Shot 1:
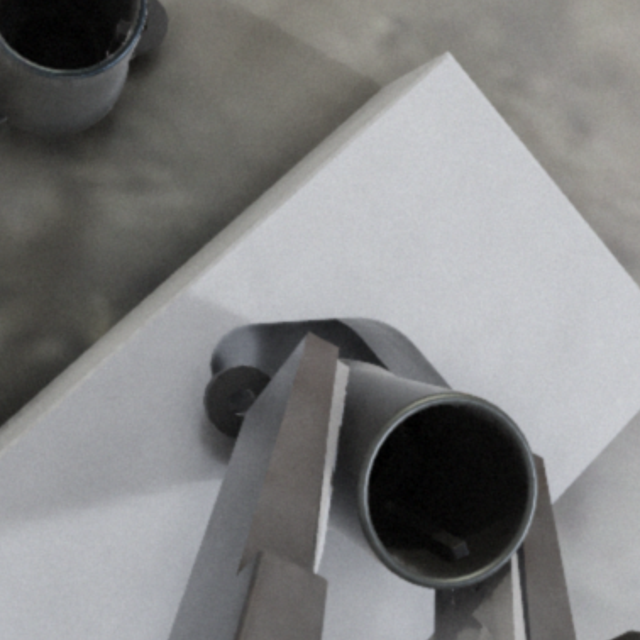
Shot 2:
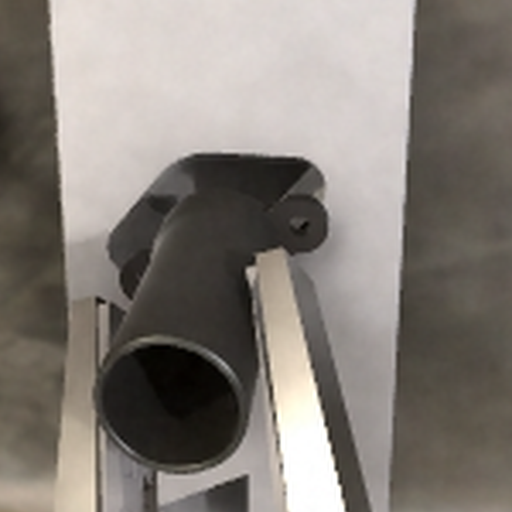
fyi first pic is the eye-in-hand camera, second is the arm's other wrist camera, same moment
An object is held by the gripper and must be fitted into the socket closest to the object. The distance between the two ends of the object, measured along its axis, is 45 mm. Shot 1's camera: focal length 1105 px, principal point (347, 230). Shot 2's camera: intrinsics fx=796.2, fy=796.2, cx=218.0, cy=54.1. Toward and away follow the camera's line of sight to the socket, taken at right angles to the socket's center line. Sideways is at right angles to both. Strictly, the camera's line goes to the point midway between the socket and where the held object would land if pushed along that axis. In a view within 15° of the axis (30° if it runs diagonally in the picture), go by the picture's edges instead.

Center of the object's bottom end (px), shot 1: (335, 439)
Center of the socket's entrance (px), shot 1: (352, 404)
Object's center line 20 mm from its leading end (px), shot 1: (378, 458)
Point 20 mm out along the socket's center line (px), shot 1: (396, 418)
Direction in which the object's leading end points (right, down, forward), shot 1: [-0.29, 0.06, 0.96]
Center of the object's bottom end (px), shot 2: (223, 247)
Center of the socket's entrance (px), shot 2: (212, 218)
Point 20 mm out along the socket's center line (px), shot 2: (191, 274)
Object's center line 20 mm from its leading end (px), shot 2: (203, 306)
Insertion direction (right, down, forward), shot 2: [0.16, -0.25, 0.95]
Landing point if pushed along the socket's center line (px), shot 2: (223, 246)
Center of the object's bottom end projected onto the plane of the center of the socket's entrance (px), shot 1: (334, 439)
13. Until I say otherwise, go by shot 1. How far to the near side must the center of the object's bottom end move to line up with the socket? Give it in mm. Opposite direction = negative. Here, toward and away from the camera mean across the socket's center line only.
-0.6
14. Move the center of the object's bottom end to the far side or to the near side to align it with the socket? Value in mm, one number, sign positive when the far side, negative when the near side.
+0.6
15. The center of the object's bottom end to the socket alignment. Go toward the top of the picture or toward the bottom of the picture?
Up
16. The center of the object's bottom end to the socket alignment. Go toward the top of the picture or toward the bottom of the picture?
Up
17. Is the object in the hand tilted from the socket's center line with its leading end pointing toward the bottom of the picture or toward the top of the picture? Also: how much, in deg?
0°
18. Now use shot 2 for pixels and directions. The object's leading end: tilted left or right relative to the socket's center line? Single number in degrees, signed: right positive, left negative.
0
